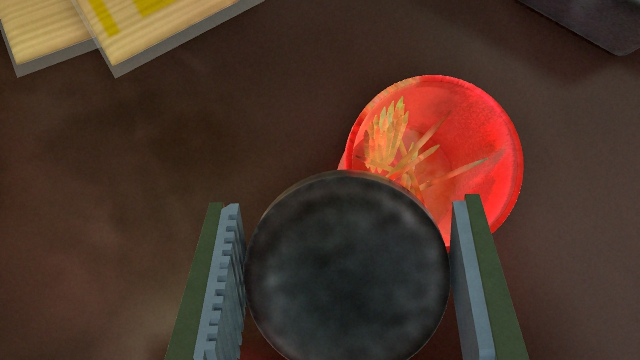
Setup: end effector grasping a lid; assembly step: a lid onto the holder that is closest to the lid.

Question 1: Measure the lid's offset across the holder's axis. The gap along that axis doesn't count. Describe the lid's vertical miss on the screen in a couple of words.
Too far down
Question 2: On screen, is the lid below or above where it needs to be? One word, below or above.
below
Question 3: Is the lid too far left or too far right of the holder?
left
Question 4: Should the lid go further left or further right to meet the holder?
right
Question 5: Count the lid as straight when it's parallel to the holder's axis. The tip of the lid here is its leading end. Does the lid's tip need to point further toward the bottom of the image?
Yes
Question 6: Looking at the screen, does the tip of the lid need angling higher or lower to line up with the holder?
Lower
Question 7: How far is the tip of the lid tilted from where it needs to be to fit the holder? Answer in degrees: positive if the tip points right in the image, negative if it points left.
+6°
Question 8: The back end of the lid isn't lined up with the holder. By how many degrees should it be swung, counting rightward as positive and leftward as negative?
+6°
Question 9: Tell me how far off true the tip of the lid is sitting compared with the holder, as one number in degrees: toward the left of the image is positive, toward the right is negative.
-6°
